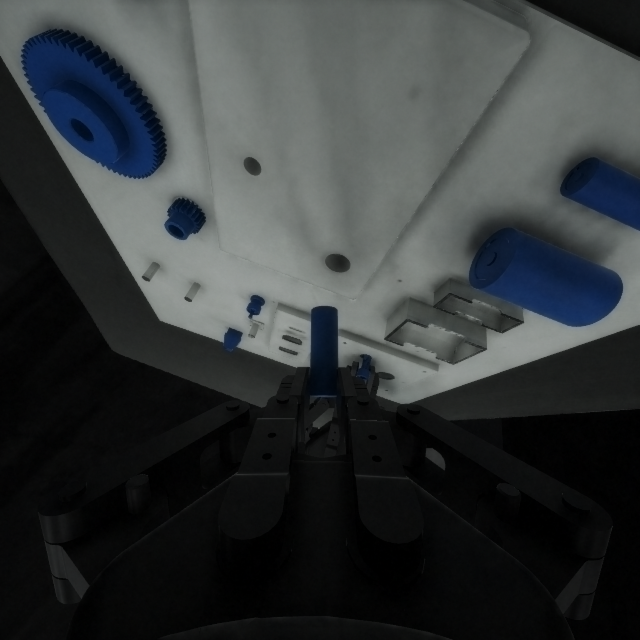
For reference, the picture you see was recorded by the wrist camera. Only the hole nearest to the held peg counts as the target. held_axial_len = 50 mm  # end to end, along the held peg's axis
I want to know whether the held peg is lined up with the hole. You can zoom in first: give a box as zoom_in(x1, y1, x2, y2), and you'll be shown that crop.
zoom_in(190, 200, 410, 420)
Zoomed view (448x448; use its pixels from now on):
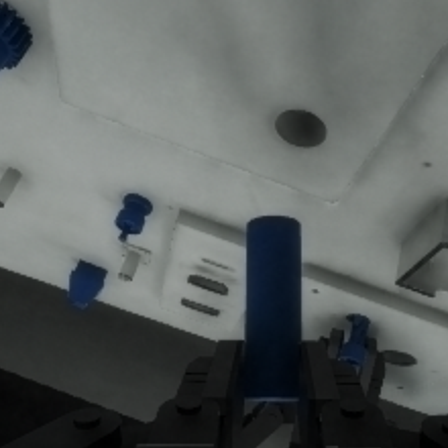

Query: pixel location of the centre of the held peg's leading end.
[273, 223]

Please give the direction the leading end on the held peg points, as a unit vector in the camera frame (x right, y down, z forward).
[0.01, -0.96, 0.28]

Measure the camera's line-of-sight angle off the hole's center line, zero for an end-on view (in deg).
49

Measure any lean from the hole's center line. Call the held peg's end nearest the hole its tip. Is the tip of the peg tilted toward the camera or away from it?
toward

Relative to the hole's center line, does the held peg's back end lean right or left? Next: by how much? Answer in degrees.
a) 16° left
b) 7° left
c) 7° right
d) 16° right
d

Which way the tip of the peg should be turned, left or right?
It should be turned to the right.

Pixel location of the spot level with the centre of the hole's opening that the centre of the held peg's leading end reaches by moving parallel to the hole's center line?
[299, 139]

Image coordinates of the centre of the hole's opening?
[300, 129]

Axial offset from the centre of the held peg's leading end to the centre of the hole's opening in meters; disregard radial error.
0.0336 m

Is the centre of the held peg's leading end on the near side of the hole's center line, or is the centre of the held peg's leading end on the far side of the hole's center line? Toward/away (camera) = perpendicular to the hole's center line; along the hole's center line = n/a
far side

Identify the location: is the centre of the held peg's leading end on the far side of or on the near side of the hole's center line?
far side

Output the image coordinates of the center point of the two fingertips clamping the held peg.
[271, 384]

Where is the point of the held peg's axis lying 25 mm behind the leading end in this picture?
[273, 307]
